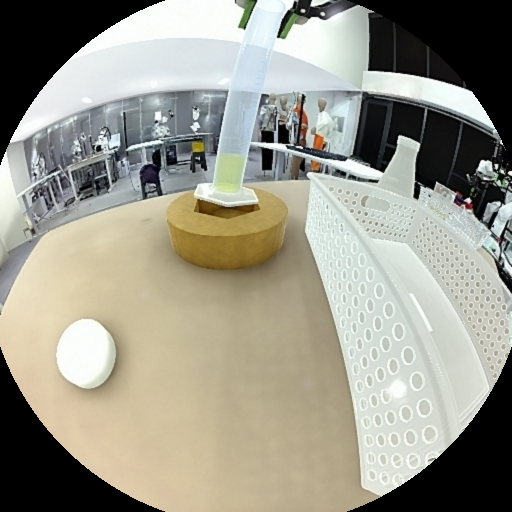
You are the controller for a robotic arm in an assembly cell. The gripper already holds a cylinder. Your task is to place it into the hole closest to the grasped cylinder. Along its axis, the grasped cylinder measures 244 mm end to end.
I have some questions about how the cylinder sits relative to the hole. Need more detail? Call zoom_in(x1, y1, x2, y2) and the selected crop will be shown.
zoom_in(70, 0, 340, 270)
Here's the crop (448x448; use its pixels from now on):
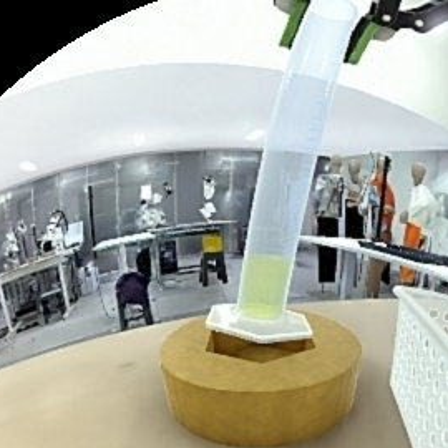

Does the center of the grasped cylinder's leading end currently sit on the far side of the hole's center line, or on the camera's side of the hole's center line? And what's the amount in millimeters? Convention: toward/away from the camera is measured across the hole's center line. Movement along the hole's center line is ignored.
Hard to tell from this view: probably between 4.0 mm to the camera's side and 9.0 mm to the far side. I'd look again from closer, or from another side.

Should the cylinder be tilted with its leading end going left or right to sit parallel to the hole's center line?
right

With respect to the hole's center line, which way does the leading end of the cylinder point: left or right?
left

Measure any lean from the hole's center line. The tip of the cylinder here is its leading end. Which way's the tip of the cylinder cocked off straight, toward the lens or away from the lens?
Toward

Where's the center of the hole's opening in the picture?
(260, 336)

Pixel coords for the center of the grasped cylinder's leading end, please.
(258, 322)

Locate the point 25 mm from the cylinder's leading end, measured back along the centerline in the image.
(264, 286)

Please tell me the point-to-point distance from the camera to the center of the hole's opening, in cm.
21.1 cm

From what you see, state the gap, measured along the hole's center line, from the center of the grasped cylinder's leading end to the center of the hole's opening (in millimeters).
8.2

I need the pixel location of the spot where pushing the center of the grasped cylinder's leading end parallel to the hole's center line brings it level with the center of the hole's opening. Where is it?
(258, 333)
